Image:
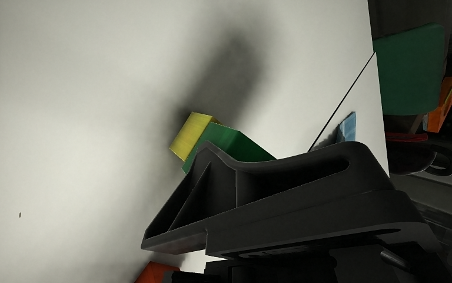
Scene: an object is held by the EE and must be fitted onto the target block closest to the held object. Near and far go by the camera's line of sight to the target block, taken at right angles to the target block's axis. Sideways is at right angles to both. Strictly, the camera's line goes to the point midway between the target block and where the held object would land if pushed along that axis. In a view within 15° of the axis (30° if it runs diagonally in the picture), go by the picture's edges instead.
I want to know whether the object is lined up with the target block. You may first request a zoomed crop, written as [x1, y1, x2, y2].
[140, 70, 280, 210]
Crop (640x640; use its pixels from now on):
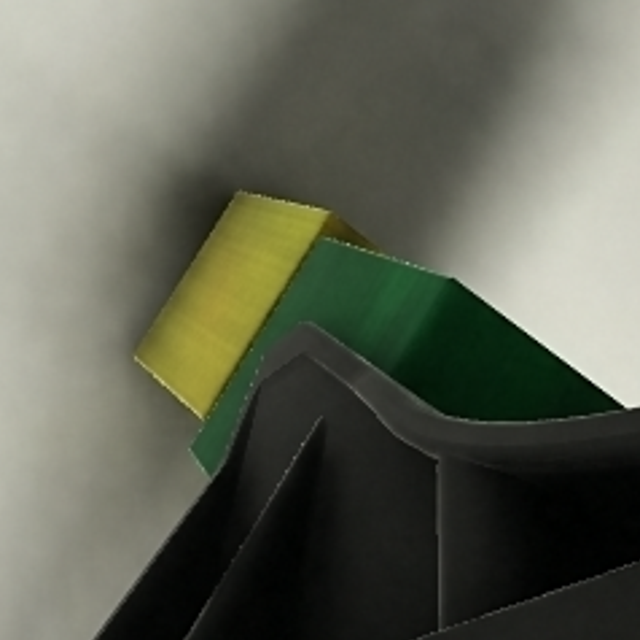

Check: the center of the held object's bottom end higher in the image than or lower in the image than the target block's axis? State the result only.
lower

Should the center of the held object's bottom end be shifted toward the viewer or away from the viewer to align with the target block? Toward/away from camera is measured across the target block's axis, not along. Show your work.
Leading end at (347, 395), target block at (352, 367)
Gap along the axis ≈ 5.2 mm
Pushed straight on, it lands at (335, 388)
Its miss has a component of 5.1 px toward the viewer
Scale that way ≈ 3.74 px/mm
Offset = 5.1 / 3.74 = 1.4 mm
=> away

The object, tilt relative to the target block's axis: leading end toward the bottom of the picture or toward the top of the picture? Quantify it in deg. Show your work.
Leading end at (347, 395)
10 mm back along its center line: (367, 409)
If it were straight, that would be at (371, 409)
The difference has a component of 2.0 px toward the bottom of the picture
At about 4.94 px/mm, that's 2.0 / 4.94 = 0.4 mm
Its back end leans asin(0.4 / 10) = 2° that way, so its leading end points toward the top of the picture
=> 2° up

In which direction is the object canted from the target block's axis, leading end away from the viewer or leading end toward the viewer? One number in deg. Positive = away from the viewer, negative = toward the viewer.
4

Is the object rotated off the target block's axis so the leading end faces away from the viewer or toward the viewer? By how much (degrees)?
4° away

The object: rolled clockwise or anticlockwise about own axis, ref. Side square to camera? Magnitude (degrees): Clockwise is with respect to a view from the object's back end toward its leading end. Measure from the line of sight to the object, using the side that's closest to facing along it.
4° anticlockwise

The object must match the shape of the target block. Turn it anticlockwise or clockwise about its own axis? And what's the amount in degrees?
1° clockwise

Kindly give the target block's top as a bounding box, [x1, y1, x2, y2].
[200, 208, 477, 506]

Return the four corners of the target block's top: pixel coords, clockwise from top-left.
(330, 208), (477, 324), (371, 506), (200, 420)

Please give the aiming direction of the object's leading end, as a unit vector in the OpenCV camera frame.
[-0.47, -0.22, 0.85]

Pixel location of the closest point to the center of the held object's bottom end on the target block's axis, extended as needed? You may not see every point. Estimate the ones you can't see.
(364, 374)

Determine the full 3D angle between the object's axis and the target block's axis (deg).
5
